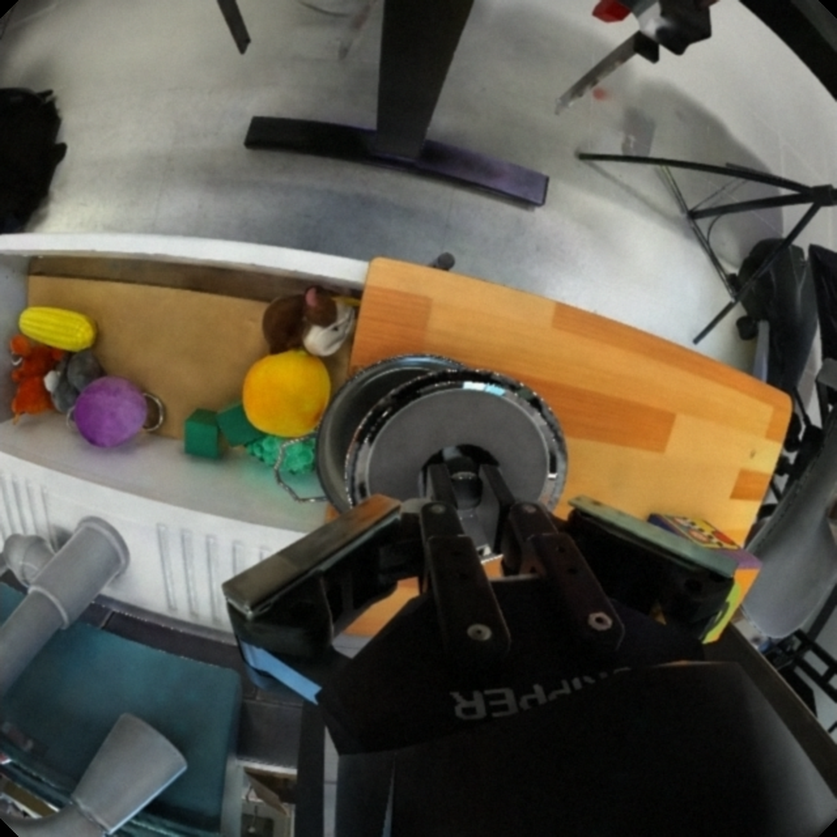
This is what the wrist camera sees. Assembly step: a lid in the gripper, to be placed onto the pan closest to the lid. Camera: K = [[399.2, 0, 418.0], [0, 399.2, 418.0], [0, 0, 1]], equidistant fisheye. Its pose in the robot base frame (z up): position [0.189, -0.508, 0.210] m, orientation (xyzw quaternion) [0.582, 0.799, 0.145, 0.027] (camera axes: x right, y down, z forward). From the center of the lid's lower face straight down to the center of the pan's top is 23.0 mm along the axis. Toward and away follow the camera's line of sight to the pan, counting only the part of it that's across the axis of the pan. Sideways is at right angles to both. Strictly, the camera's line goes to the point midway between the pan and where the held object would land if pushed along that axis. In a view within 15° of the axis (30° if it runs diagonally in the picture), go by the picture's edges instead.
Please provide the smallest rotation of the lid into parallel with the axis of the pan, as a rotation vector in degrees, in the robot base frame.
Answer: [-3, -6, 0]
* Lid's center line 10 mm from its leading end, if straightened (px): (464, 488)
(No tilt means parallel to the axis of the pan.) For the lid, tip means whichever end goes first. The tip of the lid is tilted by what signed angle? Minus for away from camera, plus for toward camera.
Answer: +2°
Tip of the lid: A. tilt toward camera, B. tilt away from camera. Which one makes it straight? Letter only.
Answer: B
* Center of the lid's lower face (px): (459, 479)
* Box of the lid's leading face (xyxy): [346, 368, 565, 564]
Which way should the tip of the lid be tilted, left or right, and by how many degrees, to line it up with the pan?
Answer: Left, 6 degrees
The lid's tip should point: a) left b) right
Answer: a
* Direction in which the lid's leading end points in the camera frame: [-0.05, -0.34, 0.94]
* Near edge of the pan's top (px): (374, 362)
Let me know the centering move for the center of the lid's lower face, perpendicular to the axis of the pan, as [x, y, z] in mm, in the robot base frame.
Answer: [3.0, -15.4, 0.0]
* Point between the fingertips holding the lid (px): (460, 483)
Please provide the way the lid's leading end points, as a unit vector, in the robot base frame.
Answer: [-0.10, 0.05, -0.99]
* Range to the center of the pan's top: 19.2 cm
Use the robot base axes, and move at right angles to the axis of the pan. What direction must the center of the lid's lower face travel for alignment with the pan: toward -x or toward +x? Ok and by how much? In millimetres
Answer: +x, 3 mm
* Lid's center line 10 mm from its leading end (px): (462, 490)
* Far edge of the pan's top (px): (454, 535)
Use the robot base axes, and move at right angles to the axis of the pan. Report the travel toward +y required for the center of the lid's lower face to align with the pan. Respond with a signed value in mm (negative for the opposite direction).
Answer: -15
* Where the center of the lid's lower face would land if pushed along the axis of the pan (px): (449, 460)
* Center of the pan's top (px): (417, 457)
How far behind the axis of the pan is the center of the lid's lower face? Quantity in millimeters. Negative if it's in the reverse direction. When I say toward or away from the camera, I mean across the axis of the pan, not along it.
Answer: +8
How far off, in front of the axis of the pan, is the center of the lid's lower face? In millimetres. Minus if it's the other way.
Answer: -8
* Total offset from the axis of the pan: 16 mm
